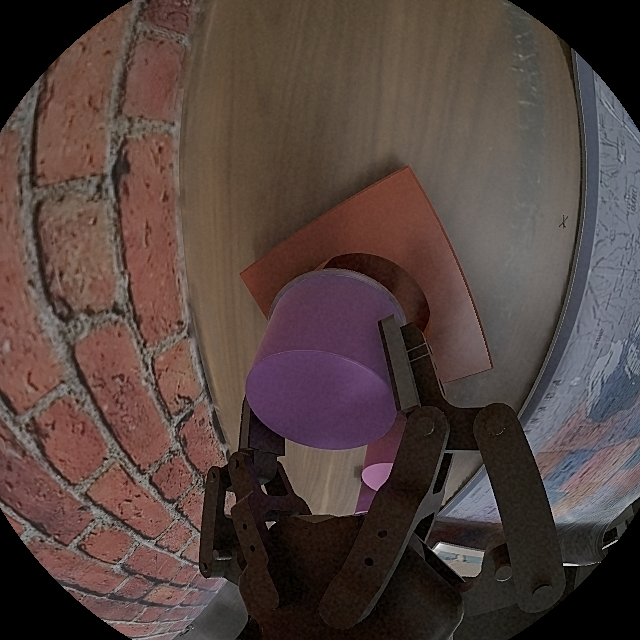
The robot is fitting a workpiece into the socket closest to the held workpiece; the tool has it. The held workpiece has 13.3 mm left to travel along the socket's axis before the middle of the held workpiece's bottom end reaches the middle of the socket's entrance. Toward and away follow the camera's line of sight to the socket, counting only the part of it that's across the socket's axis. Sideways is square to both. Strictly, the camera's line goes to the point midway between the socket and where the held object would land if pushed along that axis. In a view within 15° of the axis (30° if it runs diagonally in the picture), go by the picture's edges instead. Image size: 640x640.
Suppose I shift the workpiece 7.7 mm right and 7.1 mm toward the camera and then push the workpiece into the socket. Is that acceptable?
No. Tilt the workpiece's back end 12° left, pivoting on its leading end. Then make that move, and slide it straight in.
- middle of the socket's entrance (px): (361, 321)
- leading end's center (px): (336, 334)
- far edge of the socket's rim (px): (332, 365)
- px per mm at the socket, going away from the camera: 1.5
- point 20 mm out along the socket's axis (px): (351, 339)
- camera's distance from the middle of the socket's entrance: 14.5 cm
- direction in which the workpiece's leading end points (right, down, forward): [0.18, -0.52, 0.84]
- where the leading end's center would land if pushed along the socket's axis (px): (343, 323)
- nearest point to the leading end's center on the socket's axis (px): (354, 332)
